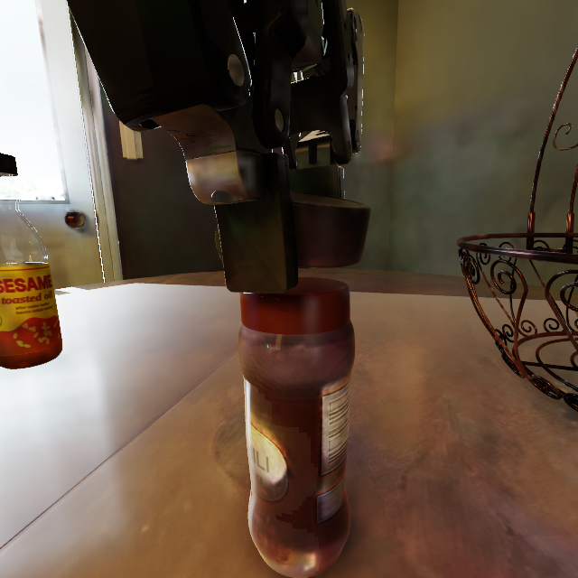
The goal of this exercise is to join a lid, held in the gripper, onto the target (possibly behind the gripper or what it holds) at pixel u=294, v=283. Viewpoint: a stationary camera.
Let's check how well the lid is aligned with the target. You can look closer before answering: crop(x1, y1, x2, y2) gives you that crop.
crop(180, 150, 420, 390)
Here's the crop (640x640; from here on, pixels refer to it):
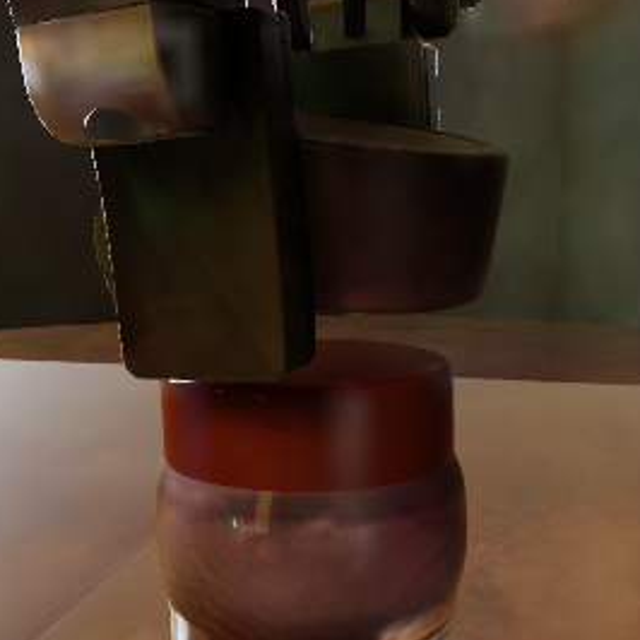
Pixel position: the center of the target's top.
x=305, y=357
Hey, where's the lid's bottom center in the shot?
x=303, y=263
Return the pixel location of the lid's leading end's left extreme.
x=123, y=243
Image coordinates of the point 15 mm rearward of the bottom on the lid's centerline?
x=316, y=153
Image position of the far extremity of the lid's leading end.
x=306, y=229
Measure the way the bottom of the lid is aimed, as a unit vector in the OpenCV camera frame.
[-0.11, 0.93, 0.34]
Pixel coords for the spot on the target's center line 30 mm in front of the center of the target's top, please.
x=301, y=138
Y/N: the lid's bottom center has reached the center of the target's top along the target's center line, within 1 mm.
no
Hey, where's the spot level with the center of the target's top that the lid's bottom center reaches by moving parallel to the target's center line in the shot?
x=305, y=356
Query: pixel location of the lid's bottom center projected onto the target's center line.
x=303, y=263
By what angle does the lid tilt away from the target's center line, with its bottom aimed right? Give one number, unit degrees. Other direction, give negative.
-8
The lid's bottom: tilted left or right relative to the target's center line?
left
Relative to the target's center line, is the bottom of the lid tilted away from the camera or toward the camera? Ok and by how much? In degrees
away, 9 deg
